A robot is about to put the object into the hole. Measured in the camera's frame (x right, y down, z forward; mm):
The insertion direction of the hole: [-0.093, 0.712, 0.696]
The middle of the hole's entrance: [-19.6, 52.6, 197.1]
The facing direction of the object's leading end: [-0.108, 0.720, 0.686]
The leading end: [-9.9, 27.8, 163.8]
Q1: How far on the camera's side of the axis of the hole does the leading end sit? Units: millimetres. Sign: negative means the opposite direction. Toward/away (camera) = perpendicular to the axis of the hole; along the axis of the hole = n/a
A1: 6.5
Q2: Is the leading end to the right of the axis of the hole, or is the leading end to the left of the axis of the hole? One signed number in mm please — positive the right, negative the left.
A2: 5.9
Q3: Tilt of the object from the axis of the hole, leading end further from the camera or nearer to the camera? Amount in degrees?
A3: Nearer, 1°
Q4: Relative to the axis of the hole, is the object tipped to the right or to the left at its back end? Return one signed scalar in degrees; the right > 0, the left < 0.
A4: 1
